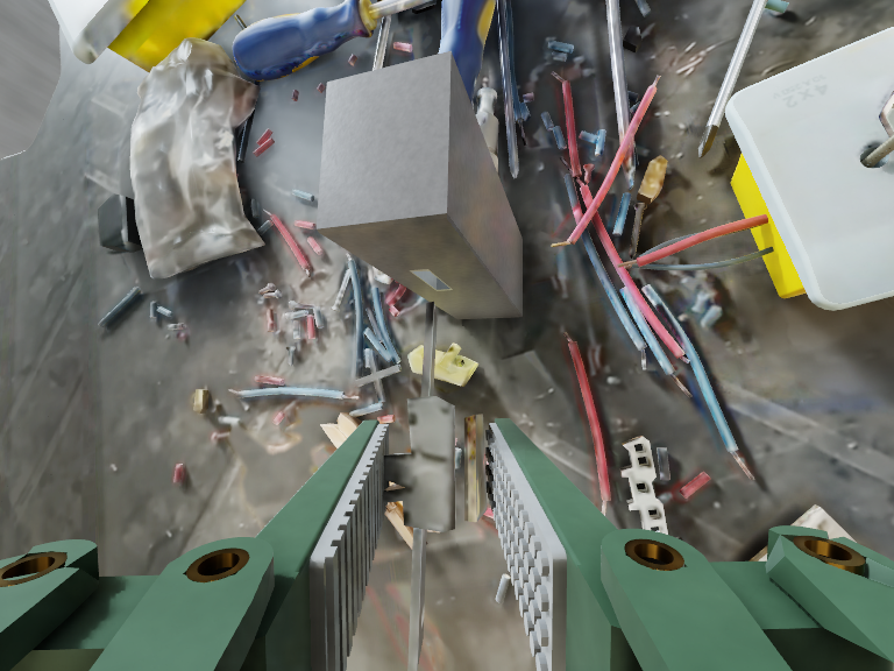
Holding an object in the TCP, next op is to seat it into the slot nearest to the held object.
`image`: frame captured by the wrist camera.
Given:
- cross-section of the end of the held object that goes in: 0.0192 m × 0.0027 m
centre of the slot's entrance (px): (432, 281)
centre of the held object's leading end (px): (432, 310)
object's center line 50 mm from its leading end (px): (427, 467)
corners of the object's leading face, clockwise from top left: (426, 301), (433, 301), (437, 319), (430, 319)
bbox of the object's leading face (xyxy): [426, 301, 437, 319]
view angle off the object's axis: 72°
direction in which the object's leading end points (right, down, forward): [0.02, -0.97, 0.26]
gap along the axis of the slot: 9 mm
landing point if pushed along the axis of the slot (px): (432, 285)
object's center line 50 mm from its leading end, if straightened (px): (427, 465)

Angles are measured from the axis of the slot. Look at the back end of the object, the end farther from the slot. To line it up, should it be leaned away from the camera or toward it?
Away

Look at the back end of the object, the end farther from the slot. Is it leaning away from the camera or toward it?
Toward it

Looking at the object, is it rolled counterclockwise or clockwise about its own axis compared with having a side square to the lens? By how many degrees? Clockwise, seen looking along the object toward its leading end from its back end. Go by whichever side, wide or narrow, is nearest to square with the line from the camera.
counterclockwise, 4°

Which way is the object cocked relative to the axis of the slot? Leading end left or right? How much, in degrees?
0°

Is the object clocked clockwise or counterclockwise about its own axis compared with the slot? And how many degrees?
clockwise, 16°

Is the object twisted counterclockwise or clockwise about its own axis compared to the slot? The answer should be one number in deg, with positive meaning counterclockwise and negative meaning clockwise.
-16

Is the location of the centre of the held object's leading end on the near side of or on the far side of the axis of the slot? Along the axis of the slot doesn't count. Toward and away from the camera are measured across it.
far side

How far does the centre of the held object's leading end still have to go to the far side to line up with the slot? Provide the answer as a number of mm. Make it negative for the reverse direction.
-5

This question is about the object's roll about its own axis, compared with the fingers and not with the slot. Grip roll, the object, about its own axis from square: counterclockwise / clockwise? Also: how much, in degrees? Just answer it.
counterclockwise, 3°
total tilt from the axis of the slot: 7°
